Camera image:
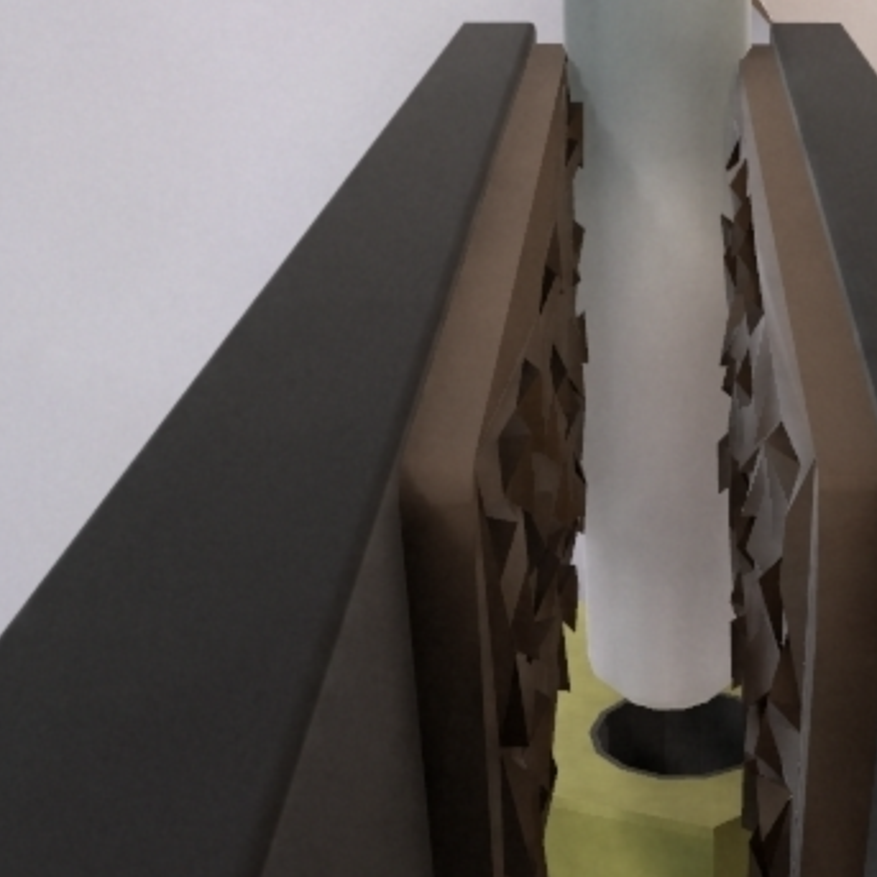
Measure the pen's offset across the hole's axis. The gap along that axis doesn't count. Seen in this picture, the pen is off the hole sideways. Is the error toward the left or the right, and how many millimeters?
Toward the left, 0.8 mm

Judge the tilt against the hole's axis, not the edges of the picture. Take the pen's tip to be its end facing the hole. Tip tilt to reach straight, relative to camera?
7° toward the camera.

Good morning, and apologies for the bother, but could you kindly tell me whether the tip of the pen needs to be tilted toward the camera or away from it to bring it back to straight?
Toward

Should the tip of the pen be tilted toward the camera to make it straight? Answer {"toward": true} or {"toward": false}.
{"toward": true}
